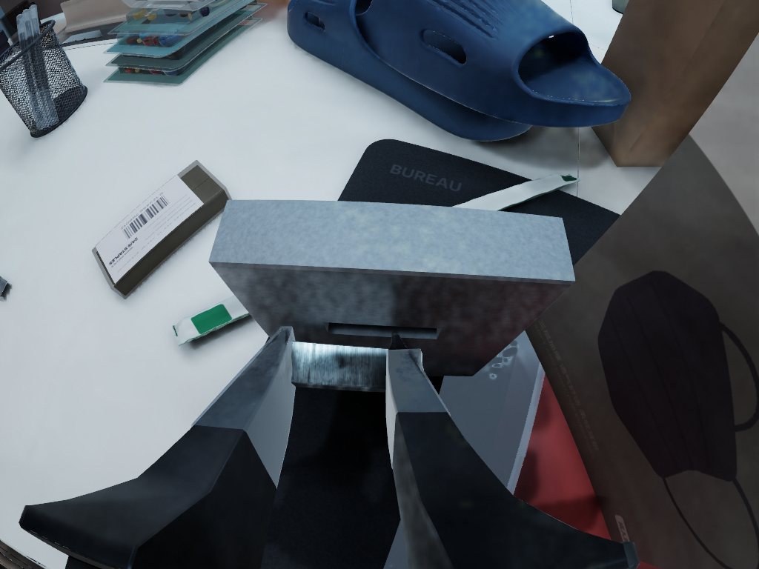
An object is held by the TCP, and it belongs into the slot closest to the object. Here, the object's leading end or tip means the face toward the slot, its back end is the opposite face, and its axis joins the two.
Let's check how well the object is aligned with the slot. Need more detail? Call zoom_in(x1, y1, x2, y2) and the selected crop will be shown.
zoom_in(140, 160, 510, 530)
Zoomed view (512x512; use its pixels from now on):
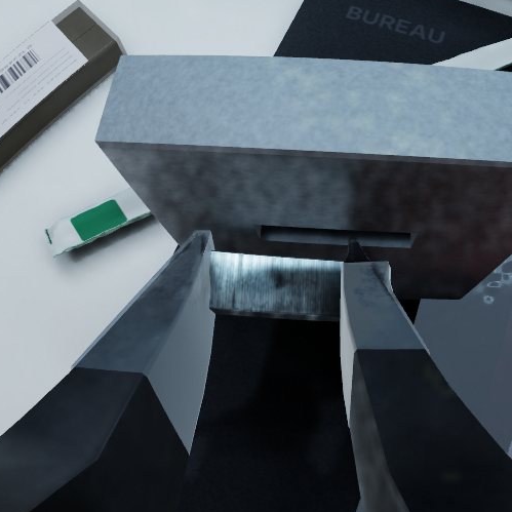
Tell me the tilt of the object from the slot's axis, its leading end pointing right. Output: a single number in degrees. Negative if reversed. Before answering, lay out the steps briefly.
Leading end at [273, 258]
10 mm back along its center line: [271, 303]
If it were straight, that would be at [269, 303]
The difference has a component of 1.9 px right
At about 4.73 px/mm, that's 1.9 / 4.73 = 0.4 mm
Its back end leans asin(0.4 / 10) = 2° that way, so its leading end points left
Final answer: -2
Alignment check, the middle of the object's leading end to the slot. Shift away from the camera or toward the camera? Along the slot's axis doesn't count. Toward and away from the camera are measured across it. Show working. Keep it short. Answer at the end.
Leading end at [273, 258], slot at [335, 237]
Gap along the axis ≈ 5.0 mm
Pushed straight in, it lands at [275, 237]
Its miss has a component of 4.4 px away from the camera
Scale that way ≈ 1.43 px/mm
Offset = 4.4 / 1.43 = 3.1 mm
Final answer: Toward
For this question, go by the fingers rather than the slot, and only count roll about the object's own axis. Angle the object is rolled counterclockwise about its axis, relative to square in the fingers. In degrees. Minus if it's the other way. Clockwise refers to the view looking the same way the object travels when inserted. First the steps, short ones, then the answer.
Across its leading end, its midline runs from [205, 253] to [340, 263]
Square in the fingers, that would run from [206, 256] to [341, 260]
So it's rolled about 9° clockwise
Final answer: -9
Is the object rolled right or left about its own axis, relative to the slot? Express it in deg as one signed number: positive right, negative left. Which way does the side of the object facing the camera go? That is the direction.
9
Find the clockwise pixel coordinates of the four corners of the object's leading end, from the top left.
[204, 249], [343, 259], [338, 267], [205, 257]
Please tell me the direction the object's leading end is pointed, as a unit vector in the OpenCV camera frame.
[0.01, -0.89, 0.45]
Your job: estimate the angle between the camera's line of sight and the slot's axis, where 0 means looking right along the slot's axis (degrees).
72
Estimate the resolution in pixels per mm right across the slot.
4.6
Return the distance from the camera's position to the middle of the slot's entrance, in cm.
11.2 cm
